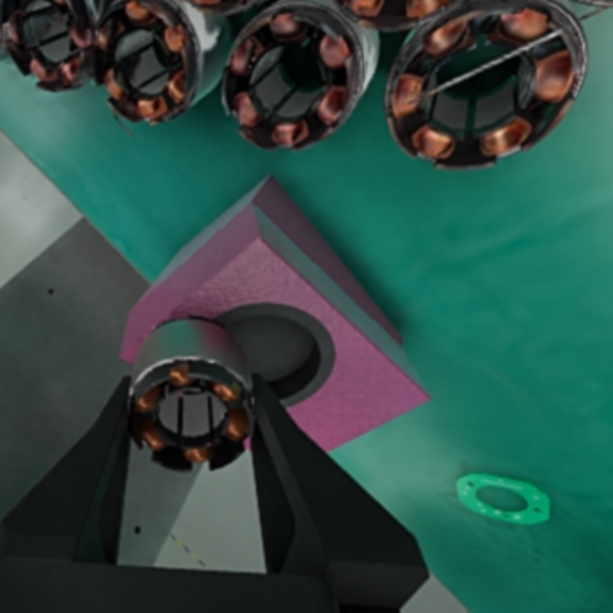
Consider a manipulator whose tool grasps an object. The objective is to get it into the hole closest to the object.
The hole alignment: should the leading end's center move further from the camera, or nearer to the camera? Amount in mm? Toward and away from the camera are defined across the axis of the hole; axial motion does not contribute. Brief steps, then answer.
Leading end at (190, 359), hole at (260, 361)
Gap along the axis ≈ 6.7 mm
Pushed straight in, it lands at (190, 349)
Its miss has a component of 15.7 px nearer to the camera
Scale that way ≈ 1.83 px/mm
Offset = 15.7 / 1.83 = 8.6 mm
Answer: further, 8.6 mm
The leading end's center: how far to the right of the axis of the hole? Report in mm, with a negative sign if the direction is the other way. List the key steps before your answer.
Leading end at (190, 359), hole at (260, 361)
Gap along the axis ≈ 6.7 mm
Pushed straight in, it lands at (190, 349)
Its miss has a component of 68.7 px to the left
Scale that way ≈ 2.41 px/mm
Offset = 68.7 / 2.41 = 28.5 mm
Answer: -28.5
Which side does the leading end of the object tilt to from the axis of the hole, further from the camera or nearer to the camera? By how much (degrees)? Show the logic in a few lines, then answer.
Leading end at (190, 359)
30 mm back along its center line: (190, 405)
If it were straight, that would be at (188, 415)
The difference has a component of 9.4 px nearer to the camera
At about 2.03 px/mm, that's 9.4 / 2.03 = 4.6 mm
Its rear end leans asin(4.6 / 30) = 9° that way, so its leading end points further from the camera
Answer: further, 9°
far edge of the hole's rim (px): (261, 403)
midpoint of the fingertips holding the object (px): (189, 385)
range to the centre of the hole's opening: 19.6 cm
